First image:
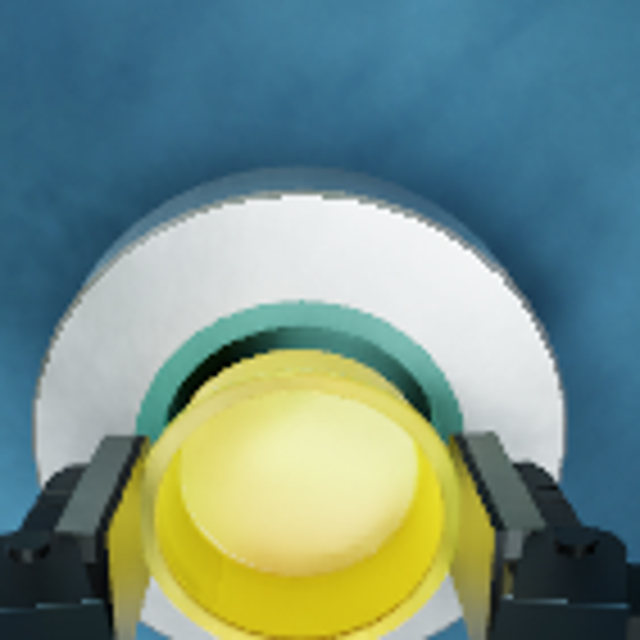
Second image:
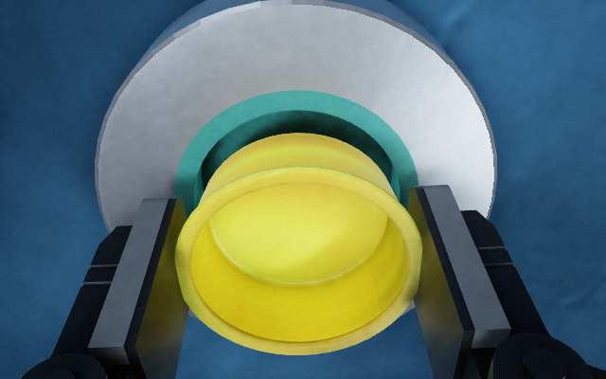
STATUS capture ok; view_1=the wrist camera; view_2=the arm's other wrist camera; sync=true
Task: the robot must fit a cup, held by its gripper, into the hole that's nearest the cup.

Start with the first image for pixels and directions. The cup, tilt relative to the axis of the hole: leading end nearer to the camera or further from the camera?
Further
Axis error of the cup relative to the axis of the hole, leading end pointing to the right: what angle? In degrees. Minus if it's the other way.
0
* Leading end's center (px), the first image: [298, 470]
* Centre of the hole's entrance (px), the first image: [300, 458]
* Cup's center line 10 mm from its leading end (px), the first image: [299, 498]
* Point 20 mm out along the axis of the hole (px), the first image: [301, 519]
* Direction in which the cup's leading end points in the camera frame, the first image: [-0.01, -0.15, 0.99]
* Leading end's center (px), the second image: [298, 215]
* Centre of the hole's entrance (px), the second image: [297, 205]
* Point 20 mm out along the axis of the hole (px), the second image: [297, 263]
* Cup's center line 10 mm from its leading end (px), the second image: [299, 245]
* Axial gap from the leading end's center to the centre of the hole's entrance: 4.1 mm
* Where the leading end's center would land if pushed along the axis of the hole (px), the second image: [298, 204]
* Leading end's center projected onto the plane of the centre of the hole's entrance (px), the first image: [298, 458]
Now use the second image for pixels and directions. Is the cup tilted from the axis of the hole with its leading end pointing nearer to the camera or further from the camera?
Nearer
